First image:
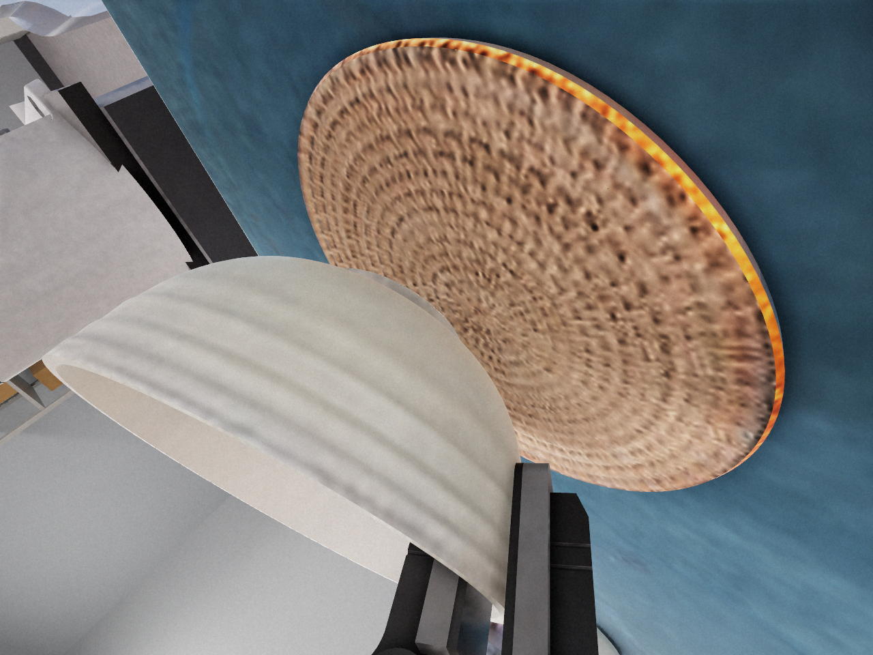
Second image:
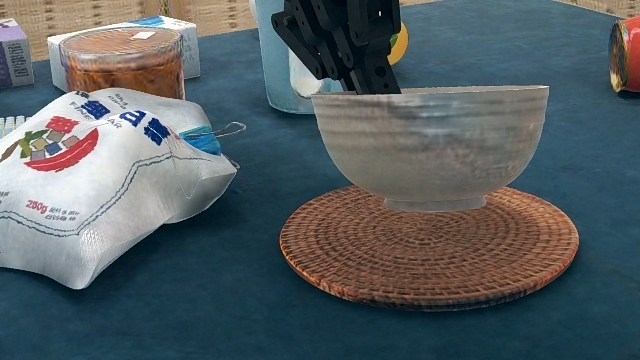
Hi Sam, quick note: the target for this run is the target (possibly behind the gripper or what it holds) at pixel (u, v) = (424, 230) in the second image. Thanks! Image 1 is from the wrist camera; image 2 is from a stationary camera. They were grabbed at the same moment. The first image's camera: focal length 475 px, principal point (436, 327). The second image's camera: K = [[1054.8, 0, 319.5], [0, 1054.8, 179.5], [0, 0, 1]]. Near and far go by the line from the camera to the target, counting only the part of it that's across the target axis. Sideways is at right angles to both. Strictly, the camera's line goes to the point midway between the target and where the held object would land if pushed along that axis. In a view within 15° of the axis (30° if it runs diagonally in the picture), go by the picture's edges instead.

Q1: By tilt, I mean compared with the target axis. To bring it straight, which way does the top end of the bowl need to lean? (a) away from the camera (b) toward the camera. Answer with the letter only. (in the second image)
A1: b
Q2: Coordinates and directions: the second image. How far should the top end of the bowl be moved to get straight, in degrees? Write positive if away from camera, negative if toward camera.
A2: -15°
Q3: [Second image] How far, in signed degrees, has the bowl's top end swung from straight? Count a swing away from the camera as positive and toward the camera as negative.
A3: +15°
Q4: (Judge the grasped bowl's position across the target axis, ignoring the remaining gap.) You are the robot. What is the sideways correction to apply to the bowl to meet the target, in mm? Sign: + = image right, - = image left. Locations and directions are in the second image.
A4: -5.0 mm
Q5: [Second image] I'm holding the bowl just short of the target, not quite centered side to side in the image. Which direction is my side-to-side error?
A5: Rightward.
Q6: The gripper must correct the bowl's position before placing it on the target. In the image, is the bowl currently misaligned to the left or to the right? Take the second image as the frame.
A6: To the right
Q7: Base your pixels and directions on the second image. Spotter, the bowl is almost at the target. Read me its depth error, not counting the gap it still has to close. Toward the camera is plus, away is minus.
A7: +16.7 mm
